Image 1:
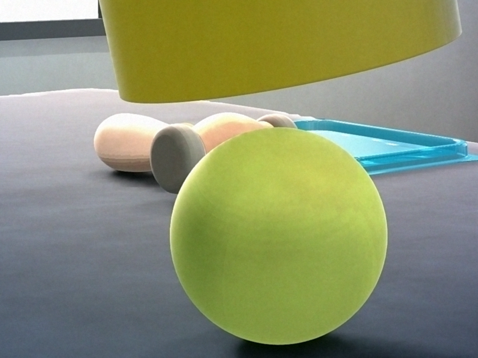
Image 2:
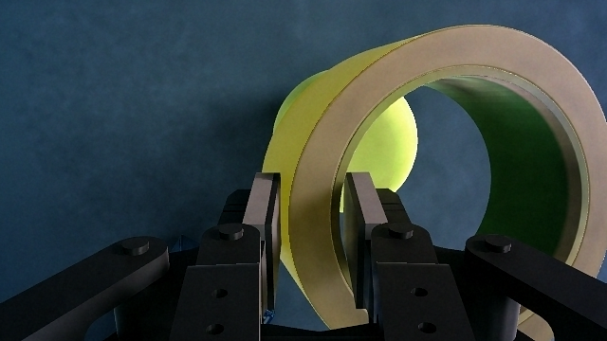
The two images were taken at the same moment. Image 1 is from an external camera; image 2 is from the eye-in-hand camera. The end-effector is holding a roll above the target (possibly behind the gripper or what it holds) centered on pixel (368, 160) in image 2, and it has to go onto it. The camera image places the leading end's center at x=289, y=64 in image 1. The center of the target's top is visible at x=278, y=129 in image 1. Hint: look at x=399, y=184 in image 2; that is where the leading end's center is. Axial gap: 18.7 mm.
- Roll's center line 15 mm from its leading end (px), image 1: x=279, y=14
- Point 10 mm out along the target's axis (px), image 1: x=278, y=95
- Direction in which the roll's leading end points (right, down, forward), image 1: [0.19, 0.96, 0.19]
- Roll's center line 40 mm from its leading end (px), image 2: x=451, y=202
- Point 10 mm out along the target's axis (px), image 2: x=377, y=168
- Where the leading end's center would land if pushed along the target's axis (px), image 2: x=381, y=169
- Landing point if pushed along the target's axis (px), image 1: x=288, y=126
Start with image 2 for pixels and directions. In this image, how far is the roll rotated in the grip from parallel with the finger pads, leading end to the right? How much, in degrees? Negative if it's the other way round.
-13
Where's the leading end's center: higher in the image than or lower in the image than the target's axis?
Lower
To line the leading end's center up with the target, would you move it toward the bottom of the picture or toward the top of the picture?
Up
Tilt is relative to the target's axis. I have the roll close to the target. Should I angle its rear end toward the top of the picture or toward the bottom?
Bottom
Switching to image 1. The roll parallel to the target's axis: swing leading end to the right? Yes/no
No
